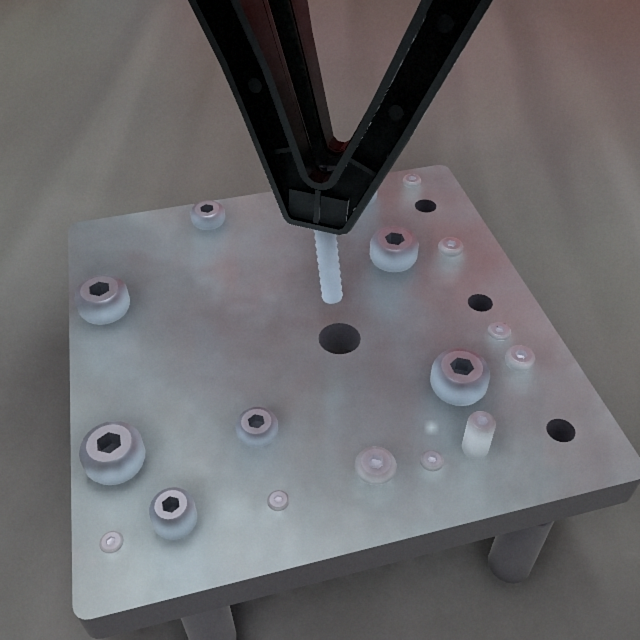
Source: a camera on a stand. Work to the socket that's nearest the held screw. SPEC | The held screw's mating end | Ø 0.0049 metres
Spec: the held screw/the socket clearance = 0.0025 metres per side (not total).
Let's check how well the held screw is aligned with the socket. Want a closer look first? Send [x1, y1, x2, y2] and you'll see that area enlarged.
[230, 200, 430, 400]
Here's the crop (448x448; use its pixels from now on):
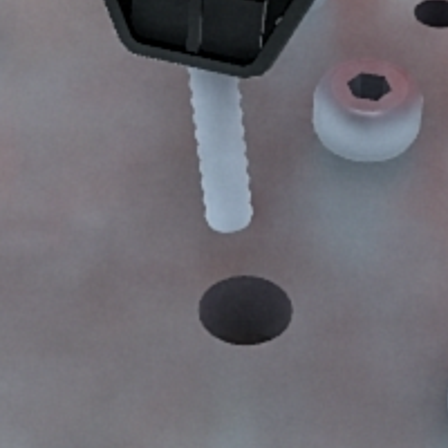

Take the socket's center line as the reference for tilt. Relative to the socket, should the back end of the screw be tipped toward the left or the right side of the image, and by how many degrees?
Toward the right side, 6 degrees

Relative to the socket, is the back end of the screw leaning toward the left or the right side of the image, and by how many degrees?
Toward the left side, 6 degrees

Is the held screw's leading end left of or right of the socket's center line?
left

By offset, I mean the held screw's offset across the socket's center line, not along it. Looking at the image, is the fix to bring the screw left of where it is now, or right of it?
The fix is to bring it right.

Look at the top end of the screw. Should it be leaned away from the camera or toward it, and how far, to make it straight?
Toward the camera, 11 degrees

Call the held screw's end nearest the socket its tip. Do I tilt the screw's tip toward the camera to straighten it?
No.

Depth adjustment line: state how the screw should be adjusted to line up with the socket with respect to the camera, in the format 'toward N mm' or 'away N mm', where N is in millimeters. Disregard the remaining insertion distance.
toward 4.8 mm

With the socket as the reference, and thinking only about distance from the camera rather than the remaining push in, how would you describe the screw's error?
Further from the camera than the target

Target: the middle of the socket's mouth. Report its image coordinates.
(245, 309)

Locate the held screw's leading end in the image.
(229, 220)

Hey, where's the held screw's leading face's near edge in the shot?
(228, 233)

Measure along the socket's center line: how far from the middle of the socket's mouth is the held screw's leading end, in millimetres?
8.5 mm

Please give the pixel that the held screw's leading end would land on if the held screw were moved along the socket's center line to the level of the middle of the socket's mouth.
(229, 277)
